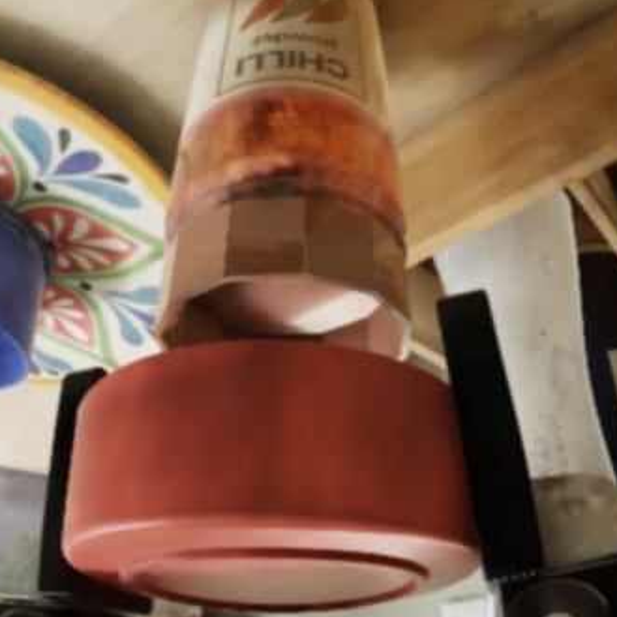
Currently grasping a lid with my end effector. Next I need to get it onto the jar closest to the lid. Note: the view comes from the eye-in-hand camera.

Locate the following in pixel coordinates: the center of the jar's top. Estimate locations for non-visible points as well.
(283, 347)
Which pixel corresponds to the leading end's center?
(275, 449)
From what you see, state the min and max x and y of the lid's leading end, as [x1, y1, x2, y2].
[77, 338, 474, 509]
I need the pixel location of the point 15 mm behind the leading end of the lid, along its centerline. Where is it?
(274, 550)
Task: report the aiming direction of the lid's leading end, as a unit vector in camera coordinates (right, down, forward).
[-0.02, -0.78, 0.63]
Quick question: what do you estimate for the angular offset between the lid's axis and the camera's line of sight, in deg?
66°
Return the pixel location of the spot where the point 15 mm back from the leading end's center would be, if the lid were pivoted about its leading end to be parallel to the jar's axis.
(274, 552)
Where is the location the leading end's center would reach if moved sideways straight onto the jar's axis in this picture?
(280, 484)
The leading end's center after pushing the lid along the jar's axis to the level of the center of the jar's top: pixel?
(279, 290)
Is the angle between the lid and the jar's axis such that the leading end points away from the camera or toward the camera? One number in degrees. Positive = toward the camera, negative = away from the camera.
-5
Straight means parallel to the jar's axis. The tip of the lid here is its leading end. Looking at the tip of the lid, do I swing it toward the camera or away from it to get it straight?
Toward
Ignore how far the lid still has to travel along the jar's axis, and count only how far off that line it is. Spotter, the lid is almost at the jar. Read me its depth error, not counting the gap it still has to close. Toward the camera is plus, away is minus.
+19.7 mm
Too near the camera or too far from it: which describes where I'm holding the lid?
Too near the camera.
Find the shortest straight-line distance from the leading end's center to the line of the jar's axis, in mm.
19.7 mm
